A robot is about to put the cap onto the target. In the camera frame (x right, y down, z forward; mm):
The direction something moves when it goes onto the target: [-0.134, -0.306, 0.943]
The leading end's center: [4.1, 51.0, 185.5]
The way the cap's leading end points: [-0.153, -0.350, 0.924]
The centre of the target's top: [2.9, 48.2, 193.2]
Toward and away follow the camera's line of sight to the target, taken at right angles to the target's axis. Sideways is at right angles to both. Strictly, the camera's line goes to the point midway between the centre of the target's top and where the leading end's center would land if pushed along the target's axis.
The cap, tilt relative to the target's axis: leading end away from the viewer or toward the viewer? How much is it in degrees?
Toward, 3°

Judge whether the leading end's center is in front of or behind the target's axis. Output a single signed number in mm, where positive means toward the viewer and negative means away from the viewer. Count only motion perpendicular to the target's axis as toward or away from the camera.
-0.3

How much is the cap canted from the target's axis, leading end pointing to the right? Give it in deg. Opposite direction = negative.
0
